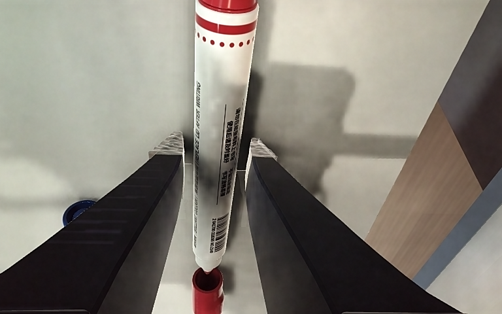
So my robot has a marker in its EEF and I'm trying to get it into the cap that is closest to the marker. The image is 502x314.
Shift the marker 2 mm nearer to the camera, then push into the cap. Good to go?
Yes. It's already straight, so go ahead.
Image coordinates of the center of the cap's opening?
[207, 279]
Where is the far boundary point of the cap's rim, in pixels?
[208, 267]
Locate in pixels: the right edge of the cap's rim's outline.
[220, 279]
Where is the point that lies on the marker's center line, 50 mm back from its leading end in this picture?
[212, 209]
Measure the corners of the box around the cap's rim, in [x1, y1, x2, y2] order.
[195, 267, 220, 290]
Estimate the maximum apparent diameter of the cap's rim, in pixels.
25 px
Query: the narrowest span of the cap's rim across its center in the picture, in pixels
23 px
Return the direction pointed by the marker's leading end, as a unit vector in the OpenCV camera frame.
[-0.12, 0.72, 0.68]
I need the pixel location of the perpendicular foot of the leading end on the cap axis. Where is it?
[207, 277]
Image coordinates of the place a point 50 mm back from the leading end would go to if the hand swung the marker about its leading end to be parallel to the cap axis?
[210, 208]
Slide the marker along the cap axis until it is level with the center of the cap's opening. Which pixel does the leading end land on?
[207, 274]
